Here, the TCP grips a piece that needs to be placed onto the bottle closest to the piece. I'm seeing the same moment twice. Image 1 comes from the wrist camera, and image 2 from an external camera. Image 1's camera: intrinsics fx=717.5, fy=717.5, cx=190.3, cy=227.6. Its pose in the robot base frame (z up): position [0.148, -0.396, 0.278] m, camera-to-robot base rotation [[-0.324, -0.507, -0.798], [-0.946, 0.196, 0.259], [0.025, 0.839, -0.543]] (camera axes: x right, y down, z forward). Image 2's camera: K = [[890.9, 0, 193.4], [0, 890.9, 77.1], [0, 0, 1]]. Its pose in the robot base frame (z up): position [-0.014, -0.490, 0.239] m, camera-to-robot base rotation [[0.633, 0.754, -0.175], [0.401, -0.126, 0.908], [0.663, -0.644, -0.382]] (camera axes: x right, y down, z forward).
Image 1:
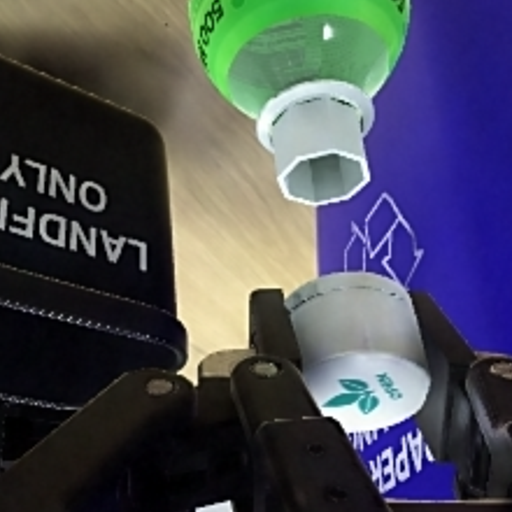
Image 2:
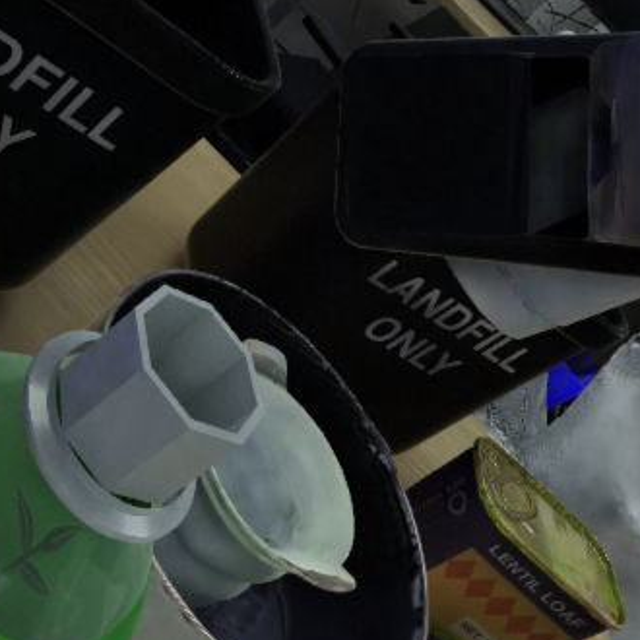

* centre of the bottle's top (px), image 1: [323, 179]
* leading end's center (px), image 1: [343, 315]
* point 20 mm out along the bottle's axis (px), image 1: [334, 244]
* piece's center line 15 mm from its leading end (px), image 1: [353, 372]
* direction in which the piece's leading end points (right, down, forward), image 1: [0.01, -0.70, 0.72]
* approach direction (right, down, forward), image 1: [-0.03, -0.84, 0.54]
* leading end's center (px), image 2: [464, 217]
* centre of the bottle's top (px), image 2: [201, 360]
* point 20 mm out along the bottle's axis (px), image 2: [303, 280]
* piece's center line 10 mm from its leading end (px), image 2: [543, 184]
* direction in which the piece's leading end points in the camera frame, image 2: [-0.77, 0.45, 0.45]
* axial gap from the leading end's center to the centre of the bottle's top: 41.9 mm
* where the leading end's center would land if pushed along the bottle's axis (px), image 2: [227, 395]
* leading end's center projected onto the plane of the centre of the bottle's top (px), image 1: [320, 165]
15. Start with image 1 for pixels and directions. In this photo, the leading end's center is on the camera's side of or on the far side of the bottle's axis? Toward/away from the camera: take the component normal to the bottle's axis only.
camera's side
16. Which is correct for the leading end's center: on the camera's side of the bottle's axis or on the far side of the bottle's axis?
camera's side
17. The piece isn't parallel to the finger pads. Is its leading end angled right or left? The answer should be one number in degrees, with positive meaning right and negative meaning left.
0
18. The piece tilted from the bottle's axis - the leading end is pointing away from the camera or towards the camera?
away
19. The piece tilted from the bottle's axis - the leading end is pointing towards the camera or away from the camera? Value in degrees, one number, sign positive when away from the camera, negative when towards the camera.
+13
